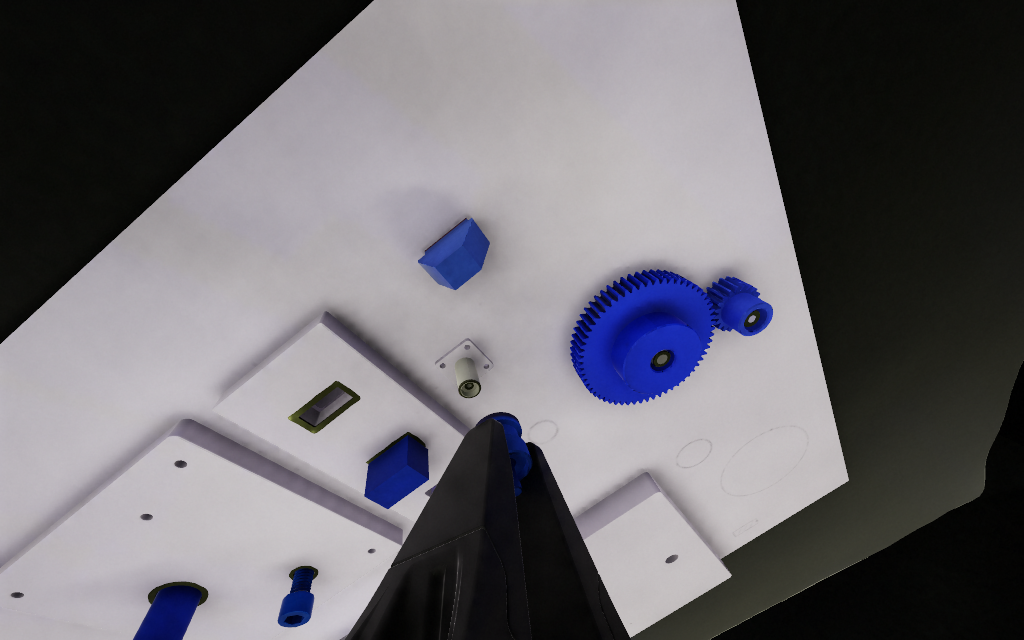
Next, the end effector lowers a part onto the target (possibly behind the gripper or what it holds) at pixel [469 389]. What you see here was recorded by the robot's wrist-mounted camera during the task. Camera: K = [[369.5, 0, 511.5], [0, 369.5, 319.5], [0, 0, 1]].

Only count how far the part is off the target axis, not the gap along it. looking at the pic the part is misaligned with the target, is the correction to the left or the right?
to the left
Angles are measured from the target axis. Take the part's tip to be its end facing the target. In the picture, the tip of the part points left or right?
left
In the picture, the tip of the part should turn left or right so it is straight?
right
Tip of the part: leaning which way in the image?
Left
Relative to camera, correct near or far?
Far
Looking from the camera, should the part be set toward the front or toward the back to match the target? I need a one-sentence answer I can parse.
It should be set toward the back.
